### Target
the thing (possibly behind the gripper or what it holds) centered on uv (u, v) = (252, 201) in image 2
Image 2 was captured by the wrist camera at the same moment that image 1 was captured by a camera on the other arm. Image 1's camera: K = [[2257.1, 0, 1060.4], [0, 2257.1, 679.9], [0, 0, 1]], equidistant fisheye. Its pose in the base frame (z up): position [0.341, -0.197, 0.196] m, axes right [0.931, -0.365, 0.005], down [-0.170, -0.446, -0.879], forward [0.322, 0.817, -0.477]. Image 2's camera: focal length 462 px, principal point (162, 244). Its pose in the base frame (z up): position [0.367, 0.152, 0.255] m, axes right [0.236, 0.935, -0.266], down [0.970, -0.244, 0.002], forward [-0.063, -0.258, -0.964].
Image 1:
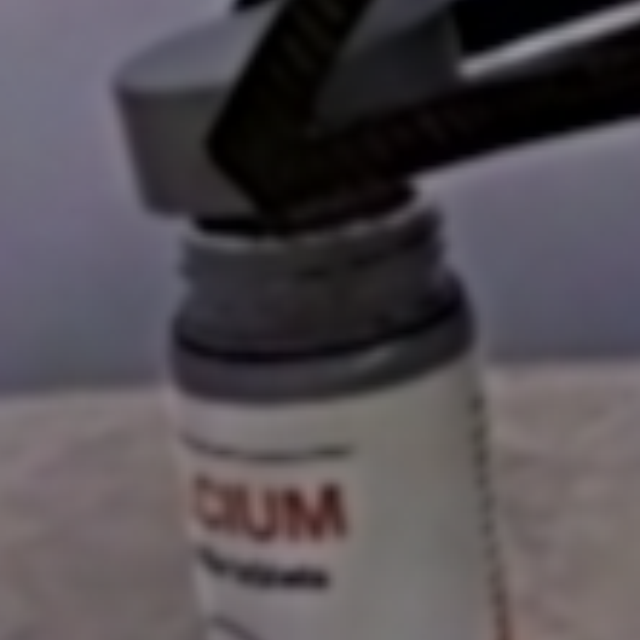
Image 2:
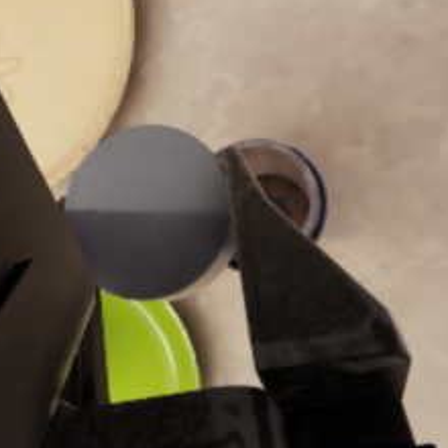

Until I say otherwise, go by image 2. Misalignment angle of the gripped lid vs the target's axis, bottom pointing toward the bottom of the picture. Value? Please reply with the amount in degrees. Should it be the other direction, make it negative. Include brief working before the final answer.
Bottom at (162, 220)
10 mm back along its center line: (151, 215)
If it were straight, that would be at (152, 219)
The difference has a component of 3.8 px toward the top of the picture
At about 3.49 px/mm, that's 3.8 / 3.49 = 1.1 mm
Its tail end leans asin(1.1 / 10) = 6° that way, so its bottom points toward the bottom of the picture
So: 6
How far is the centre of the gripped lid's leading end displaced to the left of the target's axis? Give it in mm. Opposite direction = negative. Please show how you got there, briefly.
Bottom at (162, 220), target at (252, 201)
Gap along the axis ≈ 14.7 mm
Pushed straight on, it lands at (173, 222)
Its miss has a component of 78.9 px left
Scale that way ≈ 3.0 px/mm
Offset = 78.9 / 3.0 = 26.3 mm
So: 26.3
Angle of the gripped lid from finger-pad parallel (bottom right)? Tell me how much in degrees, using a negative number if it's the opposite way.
0
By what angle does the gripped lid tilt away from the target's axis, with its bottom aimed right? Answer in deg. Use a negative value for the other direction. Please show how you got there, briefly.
Bottom at (162, 220)
10 mm back along its center line: (151, 215)
If it were straight, that would be at (152, 219)
The difference has a component of 1.2 px left
At about 3.34 px/mm, that's 1.2 / 3.34 = 0.4 mm
Its tail end leans asin(0.4 / 10) = 2° that way, so its bottom points right
So: 2
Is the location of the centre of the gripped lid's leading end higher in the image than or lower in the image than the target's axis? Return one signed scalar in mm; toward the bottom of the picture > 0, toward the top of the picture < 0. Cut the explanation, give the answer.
6.5
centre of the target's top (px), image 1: (305, 204)
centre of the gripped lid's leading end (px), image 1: (305, 153)
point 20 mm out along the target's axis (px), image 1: (292, 78)
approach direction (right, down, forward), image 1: [0.00, 0.88, 0.48]
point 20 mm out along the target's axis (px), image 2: (246, 195)
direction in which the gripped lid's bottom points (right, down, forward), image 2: [0.30, 0.11, 0.95]
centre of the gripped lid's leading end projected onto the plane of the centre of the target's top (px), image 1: (316, 252)
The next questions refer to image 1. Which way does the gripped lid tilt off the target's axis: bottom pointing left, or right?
right
